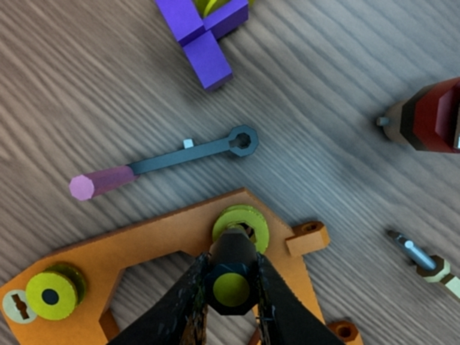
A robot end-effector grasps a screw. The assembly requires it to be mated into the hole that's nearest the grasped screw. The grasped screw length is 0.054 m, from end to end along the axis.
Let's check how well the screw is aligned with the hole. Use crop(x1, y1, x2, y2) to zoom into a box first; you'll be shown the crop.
crop(180, 170, 280, 270)
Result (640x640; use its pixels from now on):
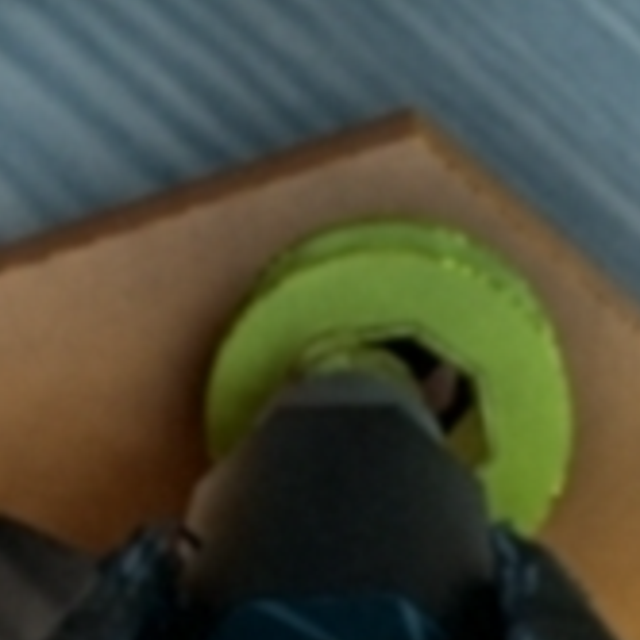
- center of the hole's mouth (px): (387,428)
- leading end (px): (350,386)
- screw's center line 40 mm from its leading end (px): (337,632)
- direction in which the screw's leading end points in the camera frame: [0.04, -0.15, 0.99]
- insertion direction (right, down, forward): [0.06, -0.15, 0.99]

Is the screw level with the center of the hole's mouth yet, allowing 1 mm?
no
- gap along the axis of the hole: 4.1 mm
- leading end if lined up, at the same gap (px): (386,447)
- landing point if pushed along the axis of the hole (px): (351,369)
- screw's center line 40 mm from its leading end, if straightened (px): (327,629)

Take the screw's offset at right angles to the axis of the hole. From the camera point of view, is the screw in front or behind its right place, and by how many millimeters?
In front, 5.5 mm

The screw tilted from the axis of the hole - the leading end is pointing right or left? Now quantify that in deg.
left, 1°
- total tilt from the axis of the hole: 1°
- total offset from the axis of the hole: 6.6 mm
